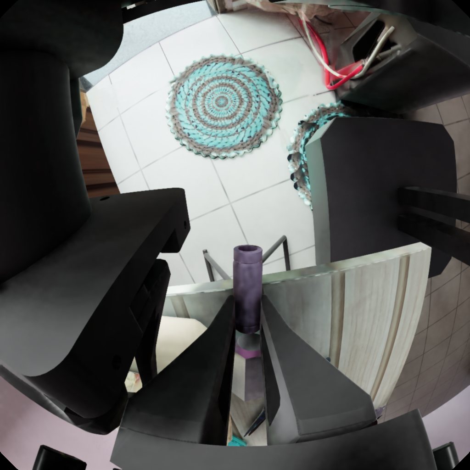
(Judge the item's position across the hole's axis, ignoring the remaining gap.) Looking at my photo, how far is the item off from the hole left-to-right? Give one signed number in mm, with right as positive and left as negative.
-2 mm

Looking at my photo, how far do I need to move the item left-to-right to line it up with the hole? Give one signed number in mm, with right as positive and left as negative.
+2 mm

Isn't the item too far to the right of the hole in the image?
No

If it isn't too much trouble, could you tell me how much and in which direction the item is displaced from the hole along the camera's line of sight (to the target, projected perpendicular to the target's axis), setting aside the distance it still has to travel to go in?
5 mm away from the camera

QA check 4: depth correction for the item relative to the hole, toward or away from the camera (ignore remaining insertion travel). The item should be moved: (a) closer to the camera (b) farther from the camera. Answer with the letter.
a
